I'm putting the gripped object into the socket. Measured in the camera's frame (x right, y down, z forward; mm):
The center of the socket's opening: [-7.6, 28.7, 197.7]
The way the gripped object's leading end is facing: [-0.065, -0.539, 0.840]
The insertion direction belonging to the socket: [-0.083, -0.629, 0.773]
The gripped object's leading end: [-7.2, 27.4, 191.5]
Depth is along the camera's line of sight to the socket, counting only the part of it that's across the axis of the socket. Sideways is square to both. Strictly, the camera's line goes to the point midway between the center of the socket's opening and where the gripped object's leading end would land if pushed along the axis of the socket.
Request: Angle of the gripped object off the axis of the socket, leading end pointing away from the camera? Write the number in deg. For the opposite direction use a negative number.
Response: 6.4

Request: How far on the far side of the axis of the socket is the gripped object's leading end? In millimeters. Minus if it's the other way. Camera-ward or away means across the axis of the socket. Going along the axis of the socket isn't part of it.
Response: -4.9

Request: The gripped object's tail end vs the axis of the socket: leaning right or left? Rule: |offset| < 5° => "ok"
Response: ok
